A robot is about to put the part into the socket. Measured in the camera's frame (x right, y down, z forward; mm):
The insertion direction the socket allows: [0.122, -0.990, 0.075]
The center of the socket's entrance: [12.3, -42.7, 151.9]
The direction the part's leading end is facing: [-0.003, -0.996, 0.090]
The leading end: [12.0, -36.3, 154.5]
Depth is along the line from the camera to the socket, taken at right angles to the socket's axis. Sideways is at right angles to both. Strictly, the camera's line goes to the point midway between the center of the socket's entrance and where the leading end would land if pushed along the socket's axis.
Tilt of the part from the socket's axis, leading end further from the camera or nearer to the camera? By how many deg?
0.5° further

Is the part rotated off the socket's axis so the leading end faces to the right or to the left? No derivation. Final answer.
Left

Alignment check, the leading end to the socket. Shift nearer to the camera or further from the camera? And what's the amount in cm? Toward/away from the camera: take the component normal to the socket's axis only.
0.31 cm nearer

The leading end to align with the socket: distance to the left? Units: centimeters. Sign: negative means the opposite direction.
0.03
